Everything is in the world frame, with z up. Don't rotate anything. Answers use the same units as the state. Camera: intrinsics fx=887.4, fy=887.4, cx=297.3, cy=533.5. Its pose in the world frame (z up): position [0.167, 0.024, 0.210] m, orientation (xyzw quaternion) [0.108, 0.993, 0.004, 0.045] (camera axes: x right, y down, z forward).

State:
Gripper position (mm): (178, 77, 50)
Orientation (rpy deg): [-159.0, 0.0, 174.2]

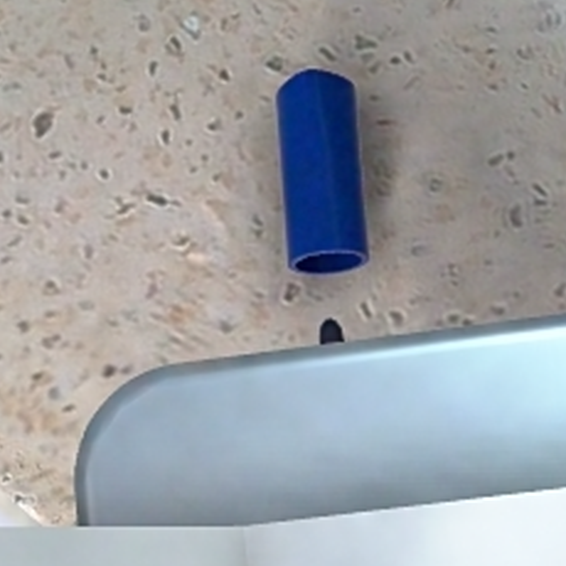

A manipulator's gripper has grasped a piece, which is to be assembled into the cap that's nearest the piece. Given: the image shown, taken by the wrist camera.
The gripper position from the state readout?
(178, 77, 50)
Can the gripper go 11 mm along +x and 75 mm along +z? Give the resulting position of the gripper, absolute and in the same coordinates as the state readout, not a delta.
(189, 77, 125)
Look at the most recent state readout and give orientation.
[-159.0, 0.0, 174.2]
